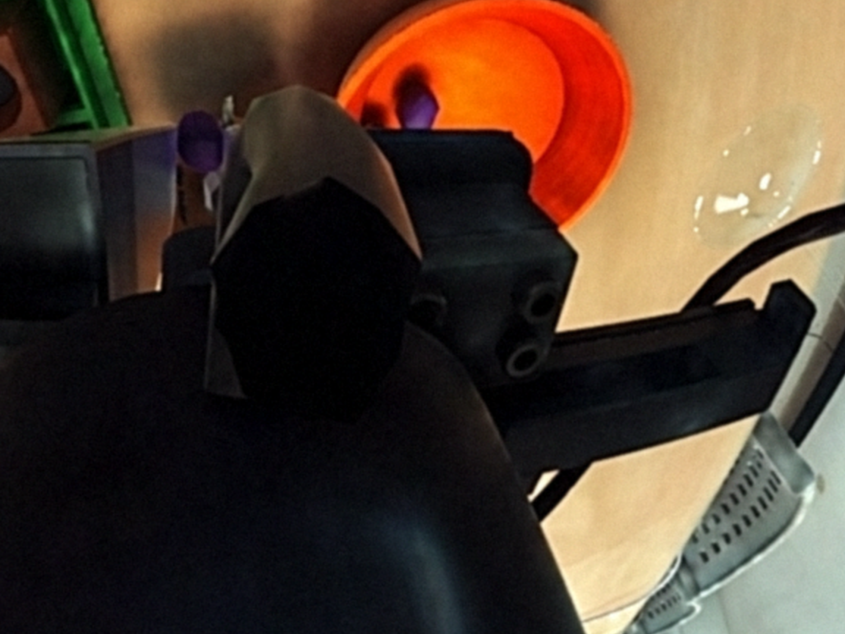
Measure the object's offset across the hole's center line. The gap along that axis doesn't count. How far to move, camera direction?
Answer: 3.3 mm toward the camera.

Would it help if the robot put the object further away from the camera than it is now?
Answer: No

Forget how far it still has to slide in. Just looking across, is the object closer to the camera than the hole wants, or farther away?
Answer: farther away

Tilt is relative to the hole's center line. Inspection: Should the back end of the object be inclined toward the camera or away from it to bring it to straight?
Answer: The back end should be inclined 16° toward the camera.

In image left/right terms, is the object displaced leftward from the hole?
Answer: Yes

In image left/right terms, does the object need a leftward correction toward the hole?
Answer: No

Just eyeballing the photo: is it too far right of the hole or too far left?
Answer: It's too far left.
